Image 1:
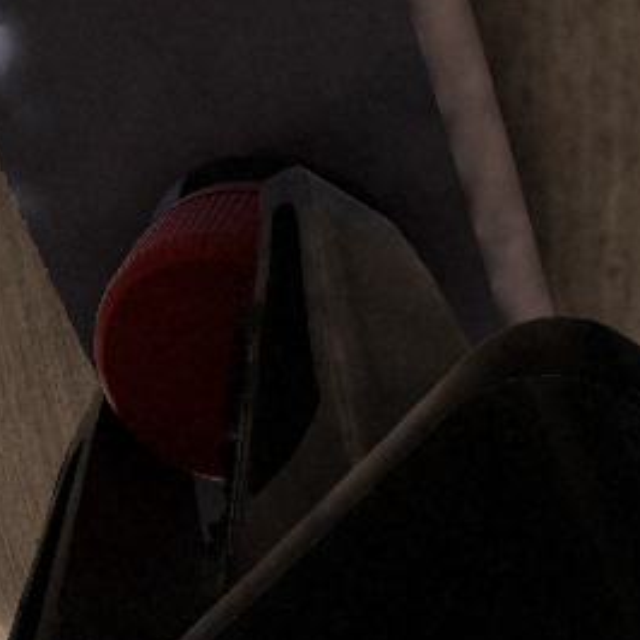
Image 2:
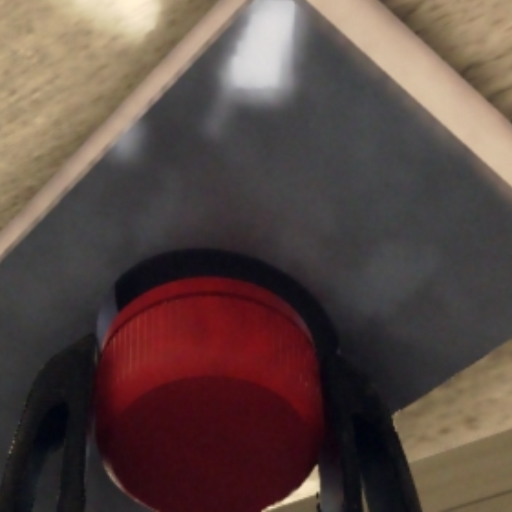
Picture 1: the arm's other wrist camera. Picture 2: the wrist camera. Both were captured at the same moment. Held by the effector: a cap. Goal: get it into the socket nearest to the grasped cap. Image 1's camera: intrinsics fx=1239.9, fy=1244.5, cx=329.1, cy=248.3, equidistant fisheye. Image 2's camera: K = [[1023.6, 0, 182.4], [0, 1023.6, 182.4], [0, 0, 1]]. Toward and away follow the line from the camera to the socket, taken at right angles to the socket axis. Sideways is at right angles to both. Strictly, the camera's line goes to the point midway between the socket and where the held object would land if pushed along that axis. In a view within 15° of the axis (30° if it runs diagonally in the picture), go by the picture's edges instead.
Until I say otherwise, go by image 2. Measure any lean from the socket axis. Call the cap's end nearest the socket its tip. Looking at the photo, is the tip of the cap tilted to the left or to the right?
To the left.

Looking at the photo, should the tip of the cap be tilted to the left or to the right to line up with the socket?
To the right.

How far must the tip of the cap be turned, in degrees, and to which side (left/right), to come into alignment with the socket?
11 degrees, right

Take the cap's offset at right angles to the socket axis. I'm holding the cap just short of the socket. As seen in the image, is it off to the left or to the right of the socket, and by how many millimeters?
To the left, 0.7 mm

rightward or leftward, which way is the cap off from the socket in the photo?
leftward

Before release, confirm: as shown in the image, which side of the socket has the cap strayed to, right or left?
Left

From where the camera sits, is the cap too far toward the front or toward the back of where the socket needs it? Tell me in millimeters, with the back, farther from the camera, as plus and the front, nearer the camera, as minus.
-1.7 mm
